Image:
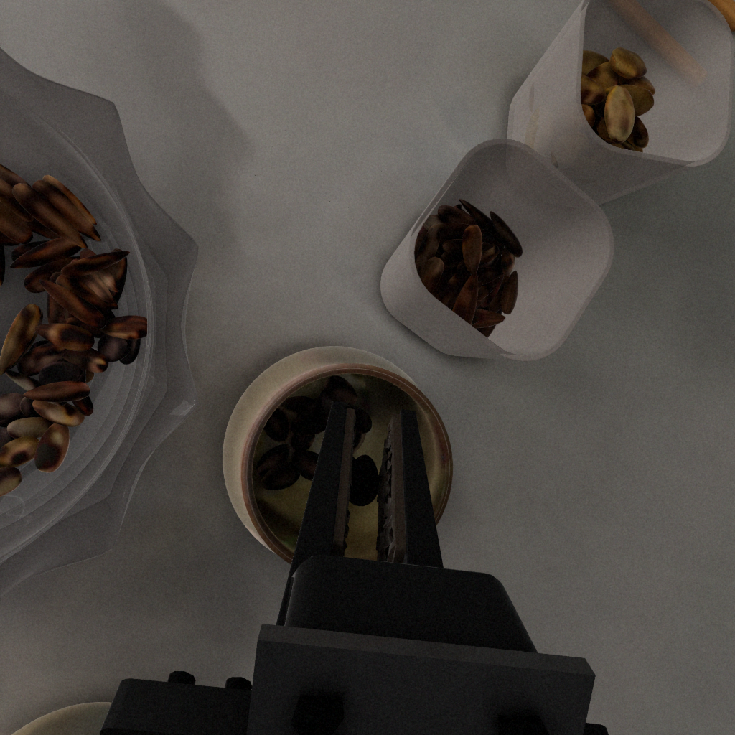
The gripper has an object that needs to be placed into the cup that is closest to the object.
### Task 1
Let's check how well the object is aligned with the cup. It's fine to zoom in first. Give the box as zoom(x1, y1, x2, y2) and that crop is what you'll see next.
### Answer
zoom(150, 240, 550, 640)
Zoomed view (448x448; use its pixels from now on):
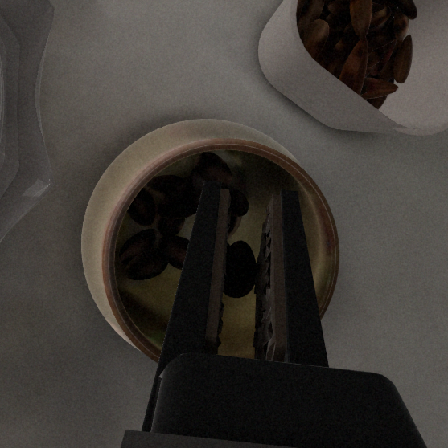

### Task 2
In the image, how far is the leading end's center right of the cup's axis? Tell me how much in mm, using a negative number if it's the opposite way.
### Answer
1.9

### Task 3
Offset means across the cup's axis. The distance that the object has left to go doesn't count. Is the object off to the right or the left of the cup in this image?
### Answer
The right

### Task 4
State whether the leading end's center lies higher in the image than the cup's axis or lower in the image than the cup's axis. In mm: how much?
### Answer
lower, 1.6 mm

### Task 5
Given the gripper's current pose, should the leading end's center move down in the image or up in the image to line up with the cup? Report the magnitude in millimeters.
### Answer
up, 1.6 mm

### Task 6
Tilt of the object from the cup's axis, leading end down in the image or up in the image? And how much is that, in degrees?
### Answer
down, 4°

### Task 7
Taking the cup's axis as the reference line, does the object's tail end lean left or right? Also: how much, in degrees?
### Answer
left, 5°

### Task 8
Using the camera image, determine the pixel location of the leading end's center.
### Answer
[237, 268]

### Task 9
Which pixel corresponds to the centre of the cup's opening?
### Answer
[226, 258]

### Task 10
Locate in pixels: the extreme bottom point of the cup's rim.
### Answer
[226, 371]

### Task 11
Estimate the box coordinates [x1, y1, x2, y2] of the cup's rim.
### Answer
[112, 148, 331, 371]

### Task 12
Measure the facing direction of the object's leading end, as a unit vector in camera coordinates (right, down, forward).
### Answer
[-0.12, 0.09, 0.99]

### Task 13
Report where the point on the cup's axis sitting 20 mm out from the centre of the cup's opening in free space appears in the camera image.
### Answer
[241, 272]

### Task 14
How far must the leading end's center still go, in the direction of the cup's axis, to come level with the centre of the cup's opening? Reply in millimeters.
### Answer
Can't tell exactly when looking along the axis: roughly 4 to 21 mm. A look from the side would settle it.

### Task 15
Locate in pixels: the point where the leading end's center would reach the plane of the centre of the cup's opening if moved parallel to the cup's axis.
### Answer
[233, 264]

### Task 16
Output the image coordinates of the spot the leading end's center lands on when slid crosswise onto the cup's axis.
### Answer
[230, 262]
